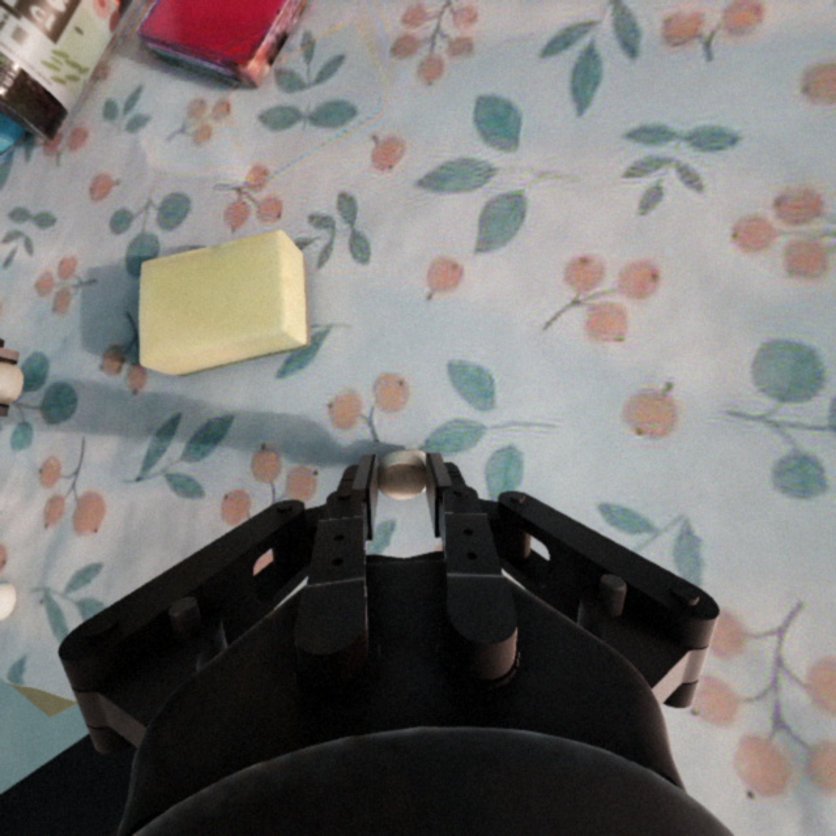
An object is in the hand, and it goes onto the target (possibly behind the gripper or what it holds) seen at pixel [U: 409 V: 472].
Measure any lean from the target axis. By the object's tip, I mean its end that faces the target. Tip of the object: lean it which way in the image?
Right
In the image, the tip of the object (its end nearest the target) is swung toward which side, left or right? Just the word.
left
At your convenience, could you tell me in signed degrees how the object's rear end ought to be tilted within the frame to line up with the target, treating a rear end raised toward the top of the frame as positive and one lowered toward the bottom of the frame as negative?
+39°
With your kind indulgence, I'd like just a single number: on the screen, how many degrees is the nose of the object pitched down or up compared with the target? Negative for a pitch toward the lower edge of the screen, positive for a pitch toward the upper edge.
+39°
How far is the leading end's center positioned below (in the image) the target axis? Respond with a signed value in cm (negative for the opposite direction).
-0.18
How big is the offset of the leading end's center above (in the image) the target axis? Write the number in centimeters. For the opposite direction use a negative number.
0.18
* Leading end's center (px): (401, 469)
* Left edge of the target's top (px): (387, 471)
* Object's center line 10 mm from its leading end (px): (401, 482)
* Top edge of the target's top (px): (409, 449)
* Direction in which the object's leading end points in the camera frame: [-0.06, -0.52, 0.85]
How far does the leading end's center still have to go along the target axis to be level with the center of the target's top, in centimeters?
Unclear when looking along the axis: about 0.70 to 2.60 cm. A look from the side would help.
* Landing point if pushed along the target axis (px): (406, 468)
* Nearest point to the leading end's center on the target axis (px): (404, 472)
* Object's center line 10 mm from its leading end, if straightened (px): (396, 469)
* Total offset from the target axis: 0.24 cm
